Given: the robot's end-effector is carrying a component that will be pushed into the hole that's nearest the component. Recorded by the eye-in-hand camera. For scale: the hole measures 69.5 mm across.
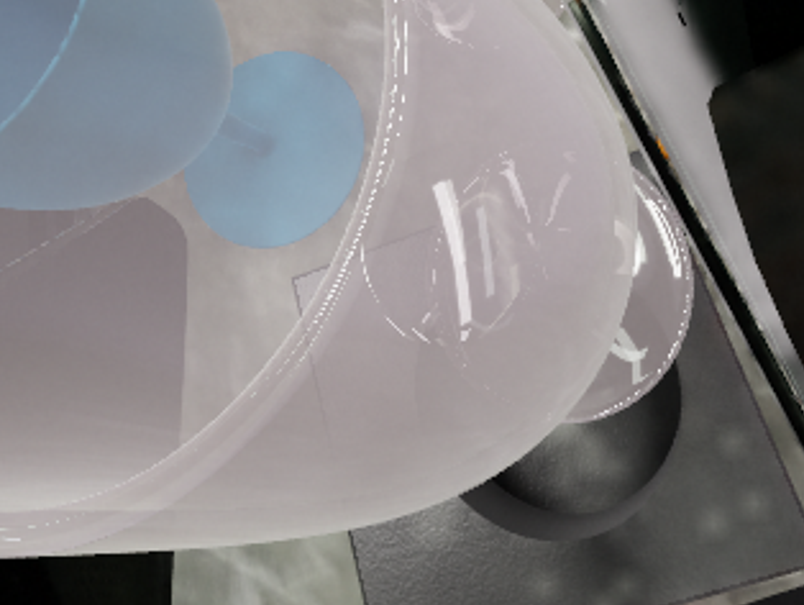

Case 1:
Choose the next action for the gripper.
Tilt the component's rear end 5° right, pivoting on its leading end. Shift the component 6.6 mm left and 27.0 mm down in the image. Then slide it straight in.
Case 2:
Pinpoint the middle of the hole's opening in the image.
[542, 386]
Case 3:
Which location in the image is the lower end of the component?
[553, 274]
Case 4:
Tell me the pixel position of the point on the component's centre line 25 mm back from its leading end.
[528, 265]
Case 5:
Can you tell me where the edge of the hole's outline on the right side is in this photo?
[680, 388]
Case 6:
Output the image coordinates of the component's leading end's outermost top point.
[546, 142]
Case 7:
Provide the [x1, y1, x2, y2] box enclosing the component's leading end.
[428, 141, 693, 422]
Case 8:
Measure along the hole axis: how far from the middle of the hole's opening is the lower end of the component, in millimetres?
Hard to tell from nearly end-on: roughly 4 to 29 mm. A side view would settle it.
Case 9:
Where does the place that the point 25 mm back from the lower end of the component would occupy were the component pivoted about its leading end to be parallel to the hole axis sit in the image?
[537, 267]
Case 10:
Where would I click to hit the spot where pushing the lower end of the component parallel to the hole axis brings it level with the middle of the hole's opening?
[561, 277]
